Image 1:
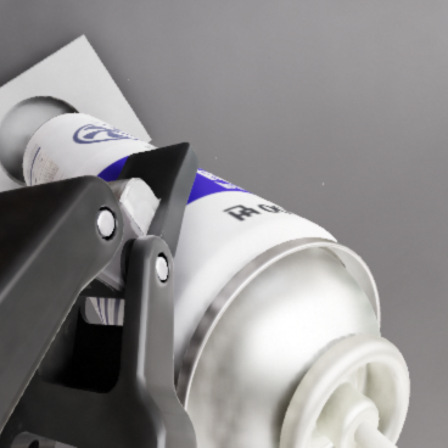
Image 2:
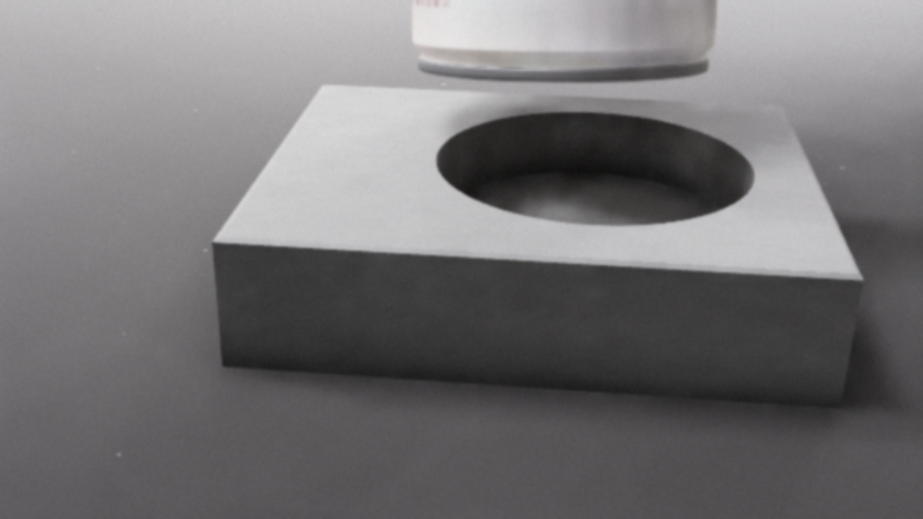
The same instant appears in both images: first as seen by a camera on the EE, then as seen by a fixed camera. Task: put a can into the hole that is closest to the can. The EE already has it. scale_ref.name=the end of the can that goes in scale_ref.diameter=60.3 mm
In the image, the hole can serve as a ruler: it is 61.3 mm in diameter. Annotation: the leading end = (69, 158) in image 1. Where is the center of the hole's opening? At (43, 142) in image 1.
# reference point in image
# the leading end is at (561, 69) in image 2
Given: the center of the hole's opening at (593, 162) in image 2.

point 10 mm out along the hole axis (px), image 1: (44, 144)
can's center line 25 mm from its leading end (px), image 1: (82, 170)
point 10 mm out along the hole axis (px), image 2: (597, 112)
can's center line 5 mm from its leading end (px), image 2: (562, 44)
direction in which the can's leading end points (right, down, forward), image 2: [0.00, 0.97, 0.24]
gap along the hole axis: 13.4 mm
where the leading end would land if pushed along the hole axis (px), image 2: (558, 132)
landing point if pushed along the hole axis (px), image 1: (66, 156)
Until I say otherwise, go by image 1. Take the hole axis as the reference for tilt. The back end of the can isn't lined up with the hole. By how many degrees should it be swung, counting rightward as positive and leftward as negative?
-8.1°
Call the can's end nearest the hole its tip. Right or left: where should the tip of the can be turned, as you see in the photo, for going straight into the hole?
right
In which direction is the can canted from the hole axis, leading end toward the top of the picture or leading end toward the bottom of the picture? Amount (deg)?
7.9° up
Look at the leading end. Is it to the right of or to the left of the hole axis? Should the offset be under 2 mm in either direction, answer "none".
right
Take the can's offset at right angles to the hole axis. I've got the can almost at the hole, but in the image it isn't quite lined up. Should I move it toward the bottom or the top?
top
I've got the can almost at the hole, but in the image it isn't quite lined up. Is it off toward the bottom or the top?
bottom
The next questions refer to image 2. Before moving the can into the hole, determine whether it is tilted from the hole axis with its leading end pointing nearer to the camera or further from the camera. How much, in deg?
11.1° nearer
